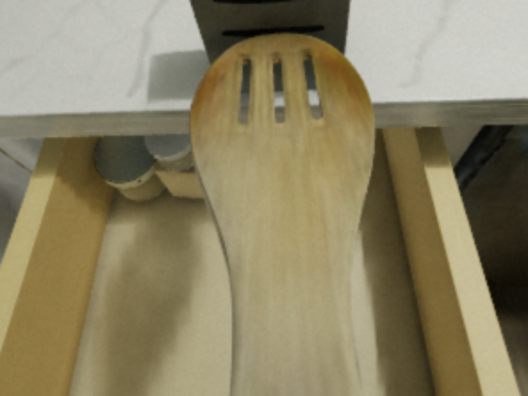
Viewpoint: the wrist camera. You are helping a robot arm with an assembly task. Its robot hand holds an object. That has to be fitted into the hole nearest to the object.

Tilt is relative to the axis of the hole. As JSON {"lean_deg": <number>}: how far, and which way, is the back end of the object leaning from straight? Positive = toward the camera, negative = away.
{"lean_deg": 23.9}
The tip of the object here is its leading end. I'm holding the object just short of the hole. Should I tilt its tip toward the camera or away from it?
Toward the camera.
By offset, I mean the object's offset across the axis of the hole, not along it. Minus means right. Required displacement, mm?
1.5 mm
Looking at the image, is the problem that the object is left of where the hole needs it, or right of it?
It's right of it.
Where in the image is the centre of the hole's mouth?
(272, 32)
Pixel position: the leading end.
(276, 35)
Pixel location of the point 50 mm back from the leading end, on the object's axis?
(279, 106)
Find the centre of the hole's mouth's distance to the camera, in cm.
19.1 cm
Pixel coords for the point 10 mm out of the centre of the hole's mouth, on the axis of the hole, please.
(273, 50)
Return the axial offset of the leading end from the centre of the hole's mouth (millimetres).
1.5 mm
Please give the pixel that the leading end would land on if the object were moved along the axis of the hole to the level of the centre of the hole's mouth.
(276, 32)
